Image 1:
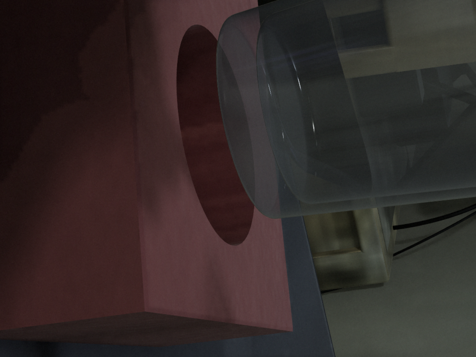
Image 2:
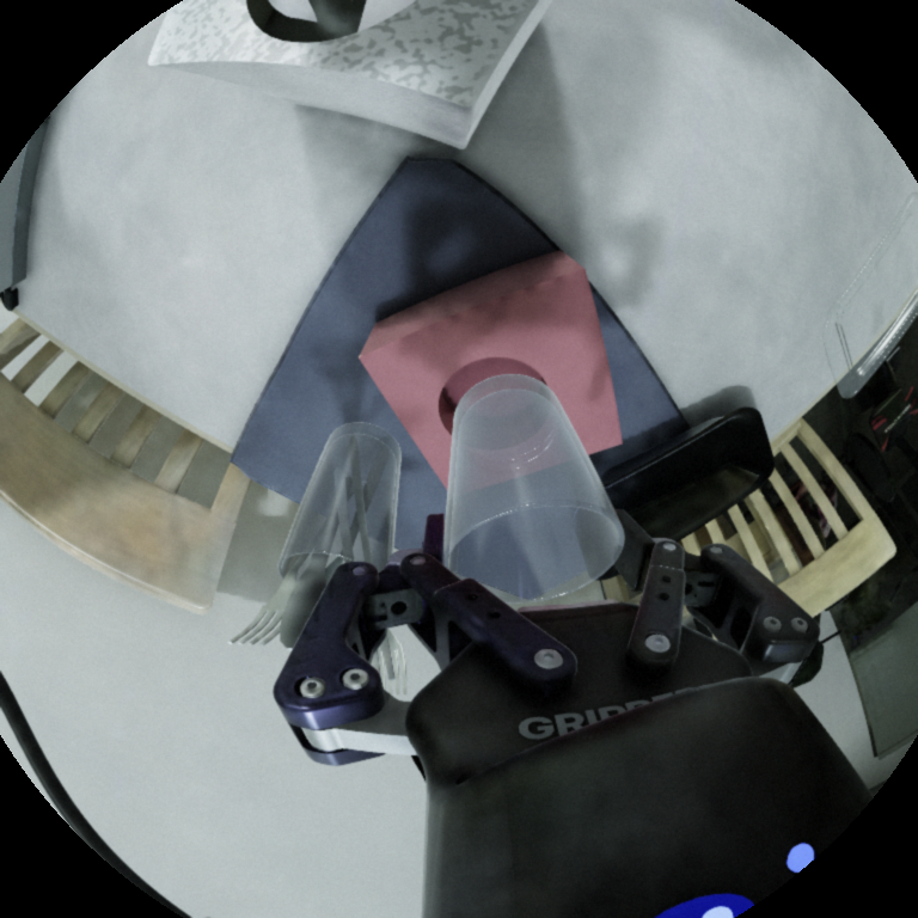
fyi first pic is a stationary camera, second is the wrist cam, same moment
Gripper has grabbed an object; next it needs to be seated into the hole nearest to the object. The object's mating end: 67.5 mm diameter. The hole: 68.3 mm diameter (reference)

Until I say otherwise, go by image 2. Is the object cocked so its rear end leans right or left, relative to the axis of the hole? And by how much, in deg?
Right, 0.9°
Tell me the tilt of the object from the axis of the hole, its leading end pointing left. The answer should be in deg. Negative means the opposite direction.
0.9
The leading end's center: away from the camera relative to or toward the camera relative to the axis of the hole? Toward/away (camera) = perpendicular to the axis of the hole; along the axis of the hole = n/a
Away
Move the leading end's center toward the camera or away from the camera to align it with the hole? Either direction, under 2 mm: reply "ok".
Toward
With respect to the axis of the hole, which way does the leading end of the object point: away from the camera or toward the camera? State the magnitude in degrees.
Away, 0.5°
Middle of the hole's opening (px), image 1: (219, 135)
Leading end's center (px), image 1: (250, 118)
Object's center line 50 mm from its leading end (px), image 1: (410, 84)
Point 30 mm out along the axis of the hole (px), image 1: (314, 117)
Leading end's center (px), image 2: (507, 419)
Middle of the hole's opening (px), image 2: (495, 407)
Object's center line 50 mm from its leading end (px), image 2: (520, 480)
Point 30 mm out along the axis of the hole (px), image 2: (499, 439)
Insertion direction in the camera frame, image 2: [-0.01, -0.68, 0.73]
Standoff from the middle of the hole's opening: 9 mm
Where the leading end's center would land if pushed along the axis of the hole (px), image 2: (506, 411)
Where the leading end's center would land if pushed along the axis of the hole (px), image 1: (224, 123)
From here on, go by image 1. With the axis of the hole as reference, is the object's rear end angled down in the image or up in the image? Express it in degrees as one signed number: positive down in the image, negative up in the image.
-1.0
